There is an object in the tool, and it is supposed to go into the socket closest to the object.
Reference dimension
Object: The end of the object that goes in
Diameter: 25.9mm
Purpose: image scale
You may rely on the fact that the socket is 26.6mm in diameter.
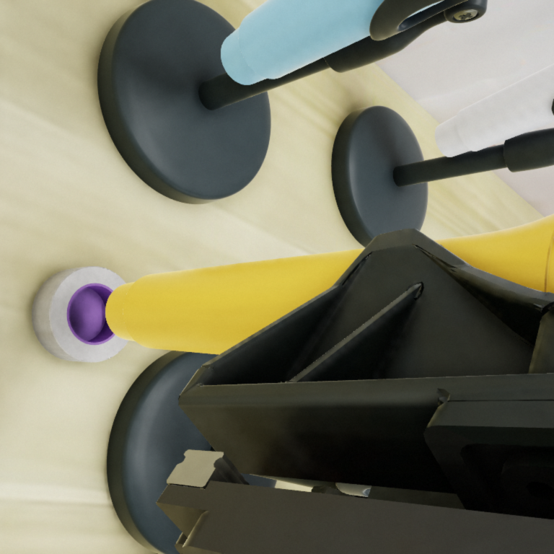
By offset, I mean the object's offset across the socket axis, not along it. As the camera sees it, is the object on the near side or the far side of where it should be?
the near side
